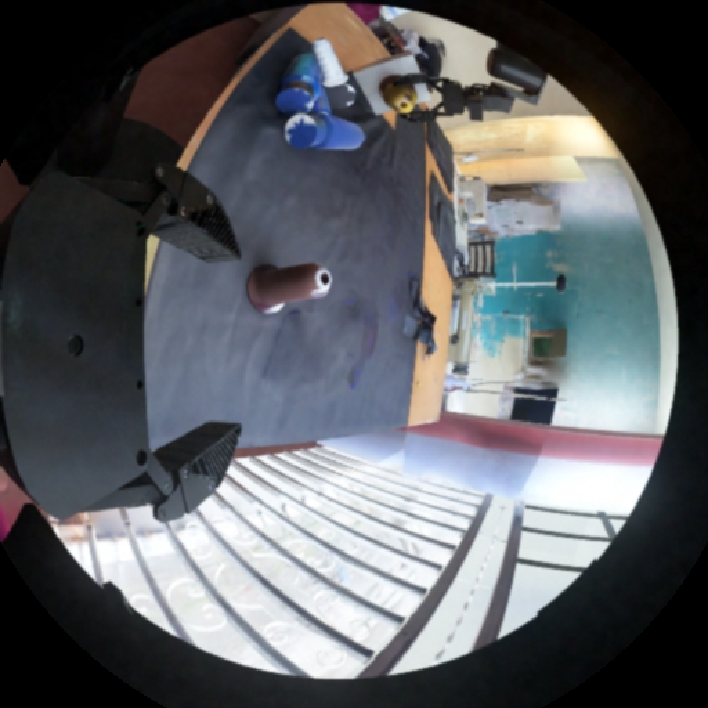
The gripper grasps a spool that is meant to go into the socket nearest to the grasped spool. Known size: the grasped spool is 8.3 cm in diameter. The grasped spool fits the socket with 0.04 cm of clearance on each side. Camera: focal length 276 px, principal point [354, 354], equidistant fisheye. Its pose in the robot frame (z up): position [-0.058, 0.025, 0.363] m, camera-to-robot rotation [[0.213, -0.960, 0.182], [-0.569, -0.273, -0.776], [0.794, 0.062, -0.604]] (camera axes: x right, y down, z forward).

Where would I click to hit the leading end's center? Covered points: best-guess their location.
[400, 96]

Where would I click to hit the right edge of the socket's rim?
[413, 86]

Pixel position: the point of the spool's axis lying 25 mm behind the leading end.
[401, 98]

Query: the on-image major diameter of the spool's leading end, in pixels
34

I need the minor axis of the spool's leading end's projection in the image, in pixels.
28

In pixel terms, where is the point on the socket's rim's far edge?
[400, 102]

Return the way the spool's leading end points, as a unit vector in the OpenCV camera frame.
[0.05, -0.92, 0.39]

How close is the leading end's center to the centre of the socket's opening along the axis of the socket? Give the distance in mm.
Hard to tell at this size: roughly 0 to 82 mm. A closer look would help.

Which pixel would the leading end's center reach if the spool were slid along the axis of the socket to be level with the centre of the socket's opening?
[399, 92]

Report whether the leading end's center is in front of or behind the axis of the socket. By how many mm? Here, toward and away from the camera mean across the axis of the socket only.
Hard to tell from this view: probably between 9.0 mm behind and 27.0 mm behind. I'd look again from closer, or from another side.

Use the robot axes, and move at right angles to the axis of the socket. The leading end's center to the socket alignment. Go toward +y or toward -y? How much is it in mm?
Can't tell exactly from this view: probably between 3.0 mm +y and 20.0 mm +y. A closer look or another angle would help.

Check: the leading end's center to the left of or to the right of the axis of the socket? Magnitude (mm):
Unclear from this view: probably between 3.0 mm left and 13.0 mm right. I'd look again from closer, or from another side.

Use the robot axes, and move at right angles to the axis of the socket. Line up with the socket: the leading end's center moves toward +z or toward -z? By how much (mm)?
Can't tell exactly from this view: somewhere between 11.0 mm -z and 5.0 mm +z. I'd look again from closer, or from another side.

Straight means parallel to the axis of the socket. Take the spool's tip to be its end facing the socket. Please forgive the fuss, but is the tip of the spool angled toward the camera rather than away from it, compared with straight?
No

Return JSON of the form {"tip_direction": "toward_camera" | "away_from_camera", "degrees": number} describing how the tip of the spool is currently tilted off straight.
{"tip_direction": "away_from_camera", "degrees": 5}

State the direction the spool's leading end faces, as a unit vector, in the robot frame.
[0.97, -0.07, -0.25]

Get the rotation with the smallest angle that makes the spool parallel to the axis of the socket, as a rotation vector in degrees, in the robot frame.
[1, -2, 4]
